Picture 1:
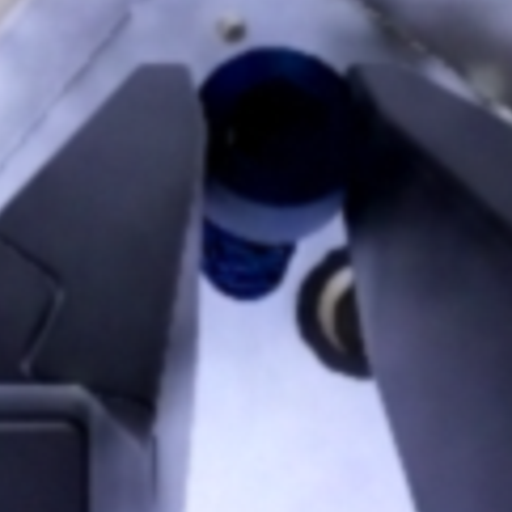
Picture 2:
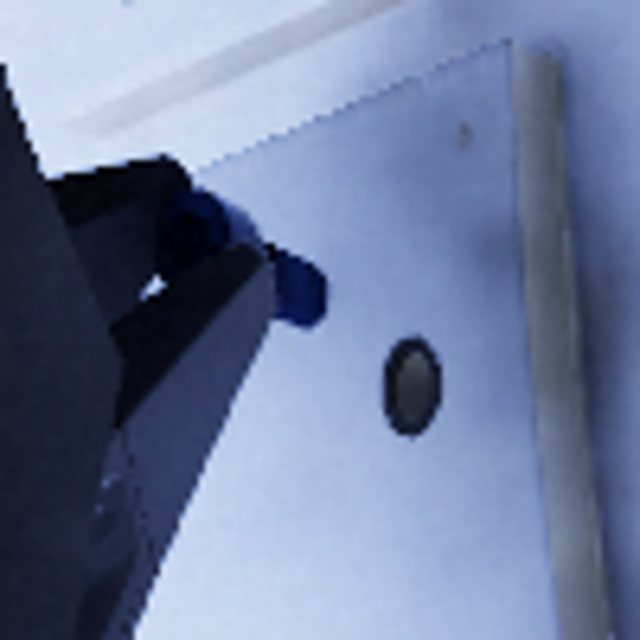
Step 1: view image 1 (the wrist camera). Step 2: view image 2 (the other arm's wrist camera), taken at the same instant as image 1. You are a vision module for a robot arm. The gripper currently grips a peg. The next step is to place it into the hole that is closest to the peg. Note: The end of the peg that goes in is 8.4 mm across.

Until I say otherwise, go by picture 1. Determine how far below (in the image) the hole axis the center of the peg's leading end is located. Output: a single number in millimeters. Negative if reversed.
-3.3
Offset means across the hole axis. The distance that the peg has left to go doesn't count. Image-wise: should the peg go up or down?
Down
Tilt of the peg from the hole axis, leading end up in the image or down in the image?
down
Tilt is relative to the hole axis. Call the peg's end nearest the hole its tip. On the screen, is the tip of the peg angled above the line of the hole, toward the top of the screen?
No
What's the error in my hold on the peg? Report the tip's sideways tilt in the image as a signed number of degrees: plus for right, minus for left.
-17°
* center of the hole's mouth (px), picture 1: (363, 310)
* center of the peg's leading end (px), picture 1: (242, 257)
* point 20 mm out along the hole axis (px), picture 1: (331, 285)
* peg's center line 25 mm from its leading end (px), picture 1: (269, 148)
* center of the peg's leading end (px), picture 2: (304, 295)
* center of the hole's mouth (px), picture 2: (411, 387)
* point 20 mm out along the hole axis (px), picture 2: (296, 350)
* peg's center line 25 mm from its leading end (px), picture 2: (202, 250)
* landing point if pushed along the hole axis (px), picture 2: (391, 324)
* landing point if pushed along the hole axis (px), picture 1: (274, 278)
